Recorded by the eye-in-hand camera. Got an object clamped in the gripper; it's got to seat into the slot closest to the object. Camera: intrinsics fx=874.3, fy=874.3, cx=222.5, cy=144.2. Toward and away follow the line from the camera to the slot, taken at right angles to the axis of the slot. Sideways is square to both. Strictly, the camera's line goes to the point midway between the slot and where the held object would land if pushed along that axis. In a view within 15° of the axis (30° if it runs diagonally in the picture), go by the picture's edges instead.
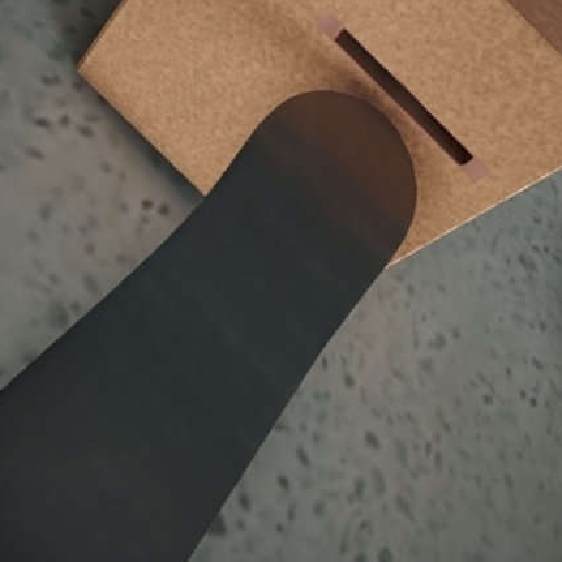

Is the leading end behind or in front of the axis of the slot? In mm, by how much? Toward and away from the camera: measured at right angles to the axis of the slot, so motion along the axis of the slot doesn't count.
3 mm behind
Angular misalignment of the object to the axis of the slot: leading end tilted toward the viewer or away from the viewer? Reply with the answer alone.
Toward
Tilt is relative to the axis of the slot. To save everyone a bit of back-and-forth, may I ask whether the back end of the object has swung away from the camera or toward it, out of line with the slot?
Away
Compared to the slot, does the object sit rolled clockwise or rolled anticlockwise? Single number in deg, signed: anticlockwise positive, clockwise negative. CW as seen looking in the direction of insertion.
0
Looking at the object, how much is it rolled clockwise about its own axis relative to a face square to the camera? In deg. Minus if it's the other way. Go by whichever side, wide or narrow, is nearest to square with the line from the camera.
11
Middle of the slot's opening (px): (403, 97)
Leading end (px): (384, 117)
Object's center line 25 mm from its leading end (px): (313, 209)
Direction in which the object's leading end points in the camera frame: [0.54, -0.56, 0.63]
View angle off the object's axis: 43°
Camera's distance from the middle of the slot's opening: 14.7 cm
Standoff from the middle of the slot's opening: 3 mm
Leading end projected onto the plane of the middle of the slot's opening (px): (391, 107)
